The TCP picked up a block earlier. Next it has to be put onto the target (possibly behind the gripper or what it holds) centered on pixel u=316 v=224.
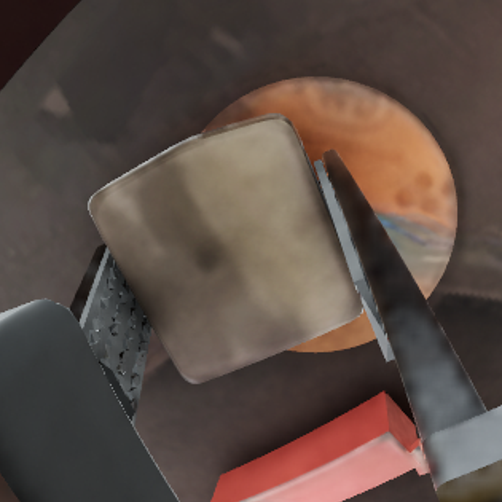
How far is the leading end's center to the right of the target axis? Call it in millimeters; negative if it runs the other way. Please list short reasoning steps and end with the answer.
Leading end at (230, 244), target at (316, 224)
Gap along the axis ≈ 17.9 mm
Pushed straight on, it lands at (238, 227)
Its miss has a component of 75.6 px to the left
Scale that way ≈ 3.19 px/mm
Offset = 75.6 / 3.19 = 23.7 mm
Answer: -23.7

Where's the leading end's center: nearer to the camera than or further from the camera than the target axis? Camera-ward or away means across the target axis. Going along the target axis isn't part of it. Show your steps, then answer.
Leading end at (230, 244), target at (316, 224)
Gap along the axis ≈ 17.9 mm
Pushed straight on, it lands at (238, 227)
Its miss has a component of 16.6 px further from the camera
Scale that way ≈ 3.07 px/mm
Offset = 16.6 / 3.07 = 5.4 mm
Answer: Further

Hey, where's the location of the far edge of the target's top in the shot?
(287, 350)

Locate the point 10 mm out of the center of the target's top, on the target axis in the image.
(317, 234)

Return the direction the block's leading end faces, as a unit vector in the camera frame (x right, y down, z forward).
[0.11, -0.18, 0.98]

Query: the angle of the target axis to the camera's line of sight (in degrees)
15

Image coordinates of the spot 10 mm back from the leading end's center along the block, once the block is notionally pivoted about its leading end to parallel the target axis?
(224, 255)
